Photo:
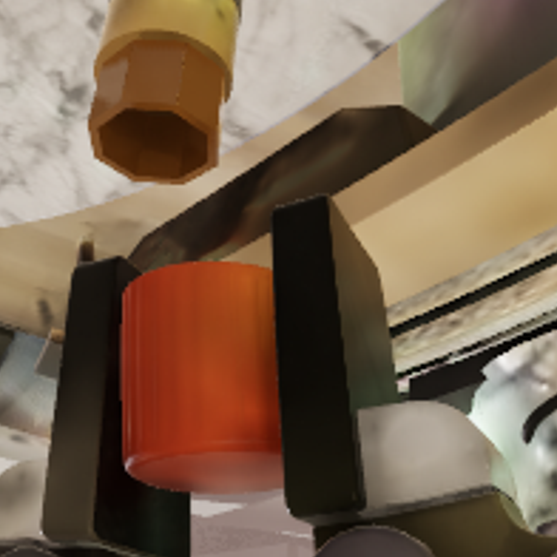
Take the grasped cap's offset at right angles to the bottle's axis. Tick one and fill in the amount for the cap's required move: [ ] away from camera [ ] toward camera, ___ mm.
Toward camera, 2.4 mm

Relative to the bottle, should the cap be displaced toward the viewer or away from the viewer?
Toward the viewer

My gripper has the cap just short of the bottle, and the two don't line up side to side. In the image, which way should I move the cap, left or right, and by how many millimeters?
Left, 10.5 mm

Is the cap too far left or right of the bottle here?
right

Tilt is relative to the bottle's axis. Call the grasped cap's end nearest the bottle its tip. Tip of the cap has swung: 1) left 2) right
1

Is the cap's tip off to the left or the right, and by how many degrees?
The left, 3°
